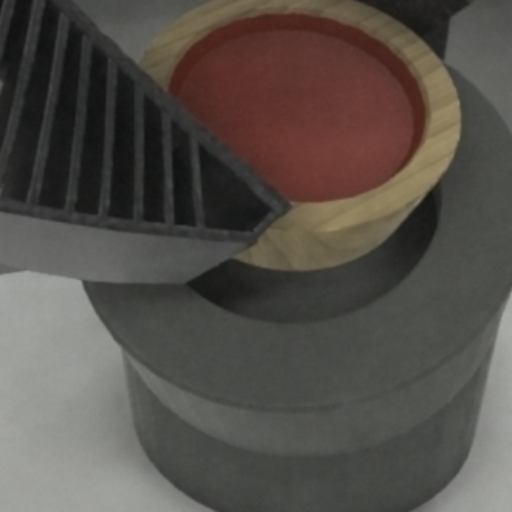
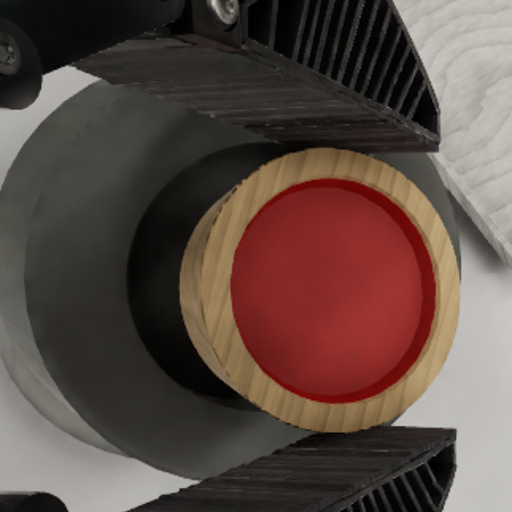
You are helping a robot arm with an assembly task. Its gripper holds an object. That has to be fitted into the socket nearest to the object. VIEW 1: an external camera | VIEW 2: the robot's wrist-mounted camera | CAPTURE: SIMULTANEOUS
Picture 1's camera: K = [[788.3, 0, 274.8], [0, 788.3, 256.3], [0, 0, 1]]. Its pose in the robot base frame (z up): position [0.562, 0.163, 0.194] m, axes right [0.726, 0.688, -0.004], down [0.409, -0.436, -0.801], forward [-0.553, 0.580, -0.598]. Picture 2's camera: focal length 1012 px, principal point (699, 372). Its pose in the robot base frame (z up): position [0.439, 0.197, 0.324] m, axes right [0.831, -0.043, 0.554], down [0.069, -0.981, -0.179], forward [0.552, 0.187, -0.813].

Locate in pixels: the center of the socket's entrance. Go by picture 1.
(295, 190)
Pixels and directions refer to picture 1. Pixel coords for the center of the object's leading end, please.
(288, 164)
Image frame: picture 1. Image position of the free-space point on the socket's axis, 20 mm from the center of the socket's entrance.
(285, 123)
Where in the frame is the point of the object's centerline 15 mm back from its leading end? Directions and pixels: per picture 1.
(296, 104)
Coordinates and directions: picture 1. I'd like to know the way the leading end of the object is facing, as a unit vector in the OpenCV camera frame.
[-0.07, 0.55, 0.84]
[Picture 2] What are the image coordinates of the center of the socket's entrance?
(275, 280)
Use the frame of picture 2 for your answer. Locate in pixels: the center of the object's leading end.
(296, 292)
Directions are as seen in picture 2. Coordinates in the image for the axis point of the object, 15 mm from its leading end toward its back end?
(338, 292)
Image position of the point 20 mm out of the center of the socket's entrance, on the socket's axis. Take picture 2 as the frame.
(320, 296)
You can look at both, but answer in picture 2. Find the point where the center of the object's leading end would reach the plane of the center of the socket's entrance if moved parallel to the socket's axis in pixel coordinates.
(276, 284)
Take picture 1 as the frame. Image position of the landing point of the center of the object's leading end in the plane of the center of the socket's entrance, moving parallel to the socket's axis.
(293, 194)
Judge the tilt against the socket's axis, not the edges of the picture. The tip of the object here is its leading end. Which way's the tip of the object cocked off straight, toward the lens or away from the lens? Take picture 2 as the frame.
Toward
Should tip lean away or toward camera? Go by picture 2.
away
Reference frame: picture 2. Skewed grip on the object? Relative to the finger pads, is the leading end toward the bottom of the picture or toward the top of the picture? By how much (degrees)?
0.0°
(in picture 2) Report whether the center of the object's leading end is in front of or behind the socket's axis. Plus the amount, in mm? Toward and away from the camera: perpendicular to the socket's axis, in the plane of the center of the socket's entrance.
0 mm
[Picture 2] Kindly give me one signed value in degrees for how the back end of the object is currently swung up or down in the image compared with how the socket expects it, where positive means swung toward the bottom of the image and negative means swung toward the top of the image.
-10.5°
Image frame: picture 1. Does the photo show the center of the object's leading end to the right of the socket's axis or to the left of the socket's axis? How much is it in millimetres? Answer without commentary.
0 mm
